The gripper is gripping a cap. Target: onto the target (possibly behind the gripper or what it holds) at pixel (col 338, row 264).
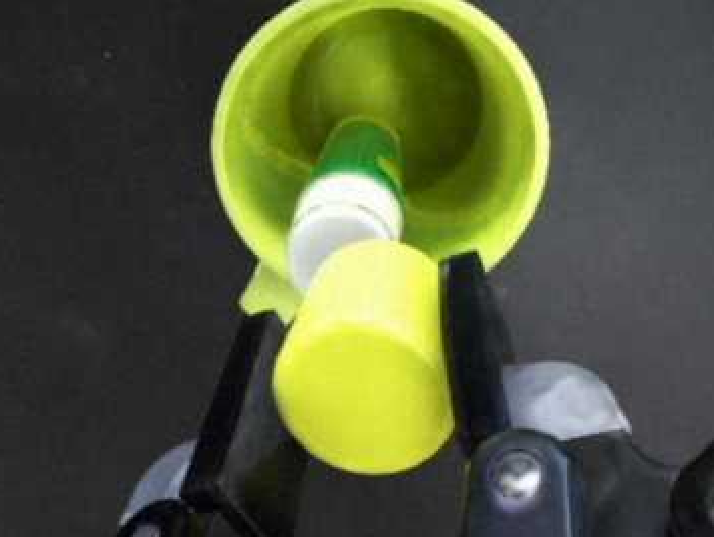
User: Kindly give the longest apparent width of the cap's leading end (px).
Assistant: 149 px
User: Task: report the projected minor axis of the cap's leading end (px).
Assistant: 130 px
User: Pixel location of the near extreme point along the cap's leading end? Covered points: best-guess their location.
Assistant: (391, 240)
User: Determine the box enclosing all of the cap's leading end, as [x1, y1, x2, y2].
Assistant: [308, 240, 456, 371]
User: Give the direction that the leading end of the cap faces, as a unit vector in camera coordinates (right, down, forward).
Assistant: [0.17, -0.31, 0.93]
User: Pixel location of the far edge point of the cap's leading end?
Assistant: (372, 370)
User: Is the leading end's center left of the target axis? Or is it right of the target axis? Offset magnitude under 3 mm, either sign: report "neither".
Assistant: right
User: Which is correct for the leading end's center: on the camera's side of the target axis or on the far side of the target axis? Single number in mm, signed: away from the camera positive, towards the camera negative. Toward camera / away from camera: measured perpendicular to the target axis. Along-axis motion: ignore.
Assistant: 2.2
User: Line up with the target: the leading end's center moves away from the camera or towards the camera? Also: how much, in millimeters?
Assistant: towards, 2.2 mm
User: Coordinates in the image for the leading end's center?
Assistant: (381, 308)
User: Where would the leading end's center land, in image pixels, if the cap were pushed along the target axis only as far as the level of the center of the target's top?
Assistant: (382, 279)
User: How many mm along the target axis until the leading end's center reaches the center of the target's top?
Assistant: 13.0 mm
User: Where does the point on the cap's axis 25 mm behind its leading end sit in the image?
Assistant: (365, 384)
